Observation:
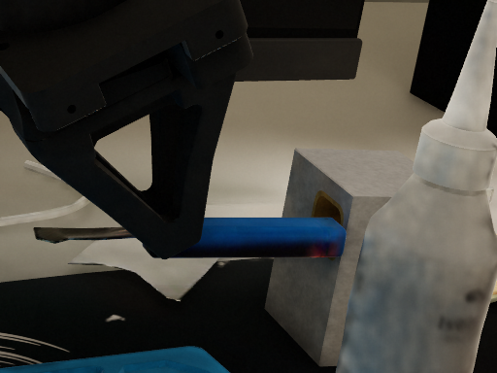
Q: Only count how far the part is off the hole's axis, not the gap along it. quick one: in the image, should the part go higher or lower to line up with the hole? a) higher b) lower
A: a
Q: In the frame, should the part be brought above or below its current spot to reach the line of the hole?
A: Above
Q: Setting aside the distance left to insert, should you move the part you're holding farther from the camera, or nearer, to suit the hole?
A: Farther
